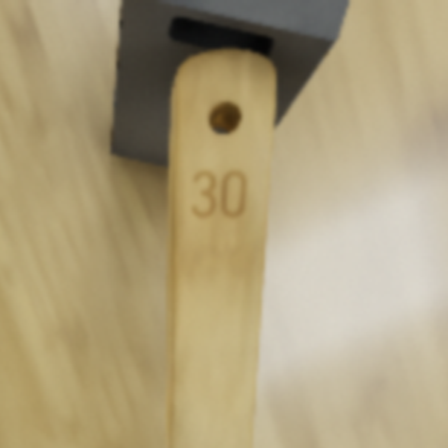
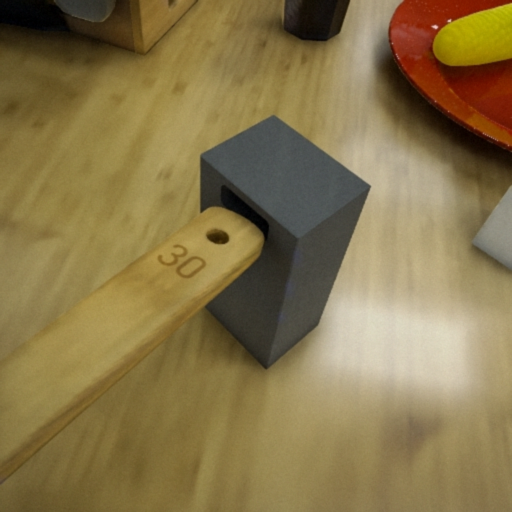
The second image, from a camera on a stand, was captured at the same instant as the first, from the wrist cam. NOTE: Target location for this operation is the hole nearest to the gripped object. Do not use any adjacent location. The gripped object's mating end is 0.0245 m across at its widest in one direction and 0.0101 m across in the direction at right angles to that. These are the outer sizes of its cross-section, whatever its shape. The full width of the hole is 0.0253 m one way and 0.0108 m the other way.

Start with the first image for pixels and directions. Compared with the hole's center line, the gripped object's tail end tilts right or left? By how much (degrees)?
right, 13 deg
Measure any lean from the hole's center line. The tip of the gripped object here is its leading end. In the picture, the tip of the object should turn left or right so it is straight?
right
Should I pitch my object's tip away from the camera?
No.
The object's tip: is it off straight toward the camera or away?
Away, by 12°.
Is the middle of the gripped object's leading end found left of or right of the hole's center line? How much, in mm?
right, 2 mm
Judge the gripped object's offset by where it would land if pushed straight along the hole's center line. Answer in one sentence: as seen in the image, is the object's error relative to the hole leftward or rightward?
Its error is rightward.
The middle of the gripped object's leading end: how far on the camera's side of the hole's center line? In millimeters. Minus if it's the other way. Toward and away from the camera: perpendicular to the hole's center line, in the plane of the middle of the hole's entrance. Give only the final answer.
-3
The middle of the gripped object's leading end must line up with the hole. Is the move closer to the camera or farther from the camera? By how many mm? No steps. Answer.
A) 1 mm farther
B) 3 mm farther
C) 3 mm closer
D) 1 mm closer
C
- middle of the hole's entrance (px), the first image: [220, 38]
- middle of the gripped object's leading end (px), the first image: [223, 58]
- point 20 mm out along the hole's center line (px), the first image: [195, 133]
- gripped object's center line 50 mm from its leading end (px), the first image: [213, 266]
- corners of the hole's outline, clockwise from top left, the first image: [172, 14], [277, 38], [265, 61], [166, 39]
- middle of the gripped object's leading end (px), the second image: [242, 224]
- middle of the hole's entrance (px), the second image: [243, 212]
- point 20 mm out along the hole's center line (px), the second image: [201, 240]
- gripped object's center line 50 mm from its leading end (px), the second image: [150, 300]
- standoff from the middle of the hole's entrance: 2 mm
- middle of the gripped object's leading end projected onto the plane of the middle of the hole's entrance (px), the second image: [247, 221]
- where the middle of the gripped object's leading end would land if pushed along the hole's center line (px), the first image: [226, 47]
